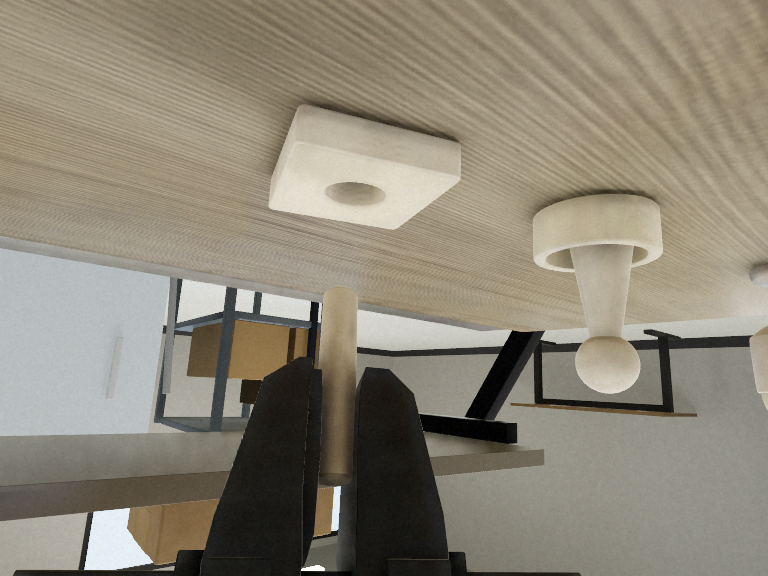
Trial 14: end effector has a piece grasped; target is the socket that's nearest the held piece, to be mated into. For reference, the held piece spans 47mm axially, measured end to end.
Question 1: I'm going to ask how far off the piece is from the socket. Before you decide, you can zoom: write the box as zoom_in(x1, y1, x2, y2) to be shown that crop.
zoom_in(200, 80, 560, 440)
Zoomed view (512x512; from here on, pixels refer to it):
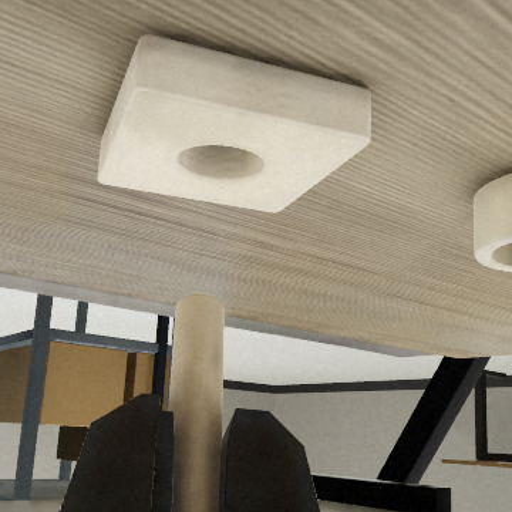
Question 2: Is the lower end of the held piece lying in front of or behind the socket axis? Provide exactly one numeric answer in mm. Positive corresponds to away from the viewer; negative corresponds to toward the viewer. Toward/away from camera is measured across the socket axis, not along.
-4.2
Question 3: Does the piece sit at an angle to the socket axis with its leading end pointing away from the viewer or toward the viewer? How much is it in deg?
Away, 25 degrees
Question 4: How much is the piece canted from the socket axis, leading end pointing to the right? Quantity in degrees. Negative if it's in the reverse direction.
-1
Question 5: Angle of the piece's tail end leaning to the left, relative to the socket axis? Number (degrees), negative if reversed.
-1
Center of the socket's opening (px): x=220, y=165
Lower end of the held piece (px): x=200, y=306
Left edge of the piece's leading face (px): x=175, y=305
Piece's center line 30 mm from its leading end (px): x=193, y=460
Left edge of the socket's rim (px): x=176, y=161
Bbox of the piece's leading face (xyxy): [176, 291, 224, 320]
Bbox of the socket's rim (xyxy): [176, 146, 264, 182]
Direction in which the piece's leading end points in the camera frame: [-0.02, -0.80, 0.60]
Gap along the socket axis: 29.8 mm
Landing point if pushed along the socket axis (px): x=210, y=156
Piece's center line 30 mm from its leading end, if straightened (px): x=188, y=474
